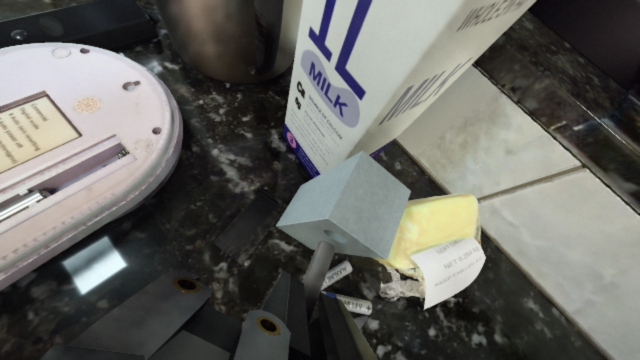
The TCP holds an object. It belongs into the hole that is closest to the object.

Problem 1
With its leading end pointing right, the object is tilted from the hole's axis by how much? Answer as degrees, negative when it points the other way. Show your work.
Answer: Leading end at [327, 244]
20 mm back along its center line: [313, 279]
If it were straight, that would be at [310, 279]
The difference has a component of 3.3 px right
At about 1.94 px/mm, that's 3.3 / 1.94 = 1.7 mm
Its rear end leans asin(1.7 / 20) = 5° that way, so its leading end points left
Answer: -5
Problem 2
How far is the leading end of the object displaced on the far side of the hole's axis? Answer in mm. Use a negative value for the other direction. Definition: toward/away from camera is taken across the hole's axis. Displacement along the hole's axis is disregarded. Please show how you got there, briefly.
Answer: Leading end at [327, 244], hole at [335, 236]
Gap along the axis ≈ 5.1 mm
Pushed straight in, it lands at [331, 236]
Its miss has a component of 2.2 px away from the camera
Scale that way ≈ 0.43 px/mm
Offset = 2.2 / 0.43 = 5.1 mm
Answer: +5.1
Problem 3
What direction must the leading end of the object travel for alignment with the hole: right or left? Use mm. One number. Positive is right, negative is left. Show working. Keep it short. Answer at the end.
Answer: Leading end at [327, 244], hole at [335, 236]
Gap along the axis ≈ 5.1 mm
Pushed straight in, it lands at [331, 236]
Its miss has a component of 3.9 px left
Scale that way ≈ 1.78 px/mm
Offset = 3.9 / 1.78 = 2.2 mm
Answer: +2.2
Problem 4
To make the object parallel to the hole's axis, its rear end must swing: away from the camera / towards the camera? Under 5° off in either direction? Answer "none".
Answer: away
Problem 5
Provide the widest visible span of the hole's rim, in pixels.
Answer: 27 px
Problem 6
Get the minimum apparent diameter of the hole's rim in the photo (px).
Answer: 7 px
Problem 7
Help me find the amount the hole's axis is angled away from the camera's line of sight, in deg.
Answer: 76°
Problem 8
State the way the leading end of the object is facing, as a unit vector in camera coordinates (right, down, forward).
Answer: [0.37, -0.73, 0.58]
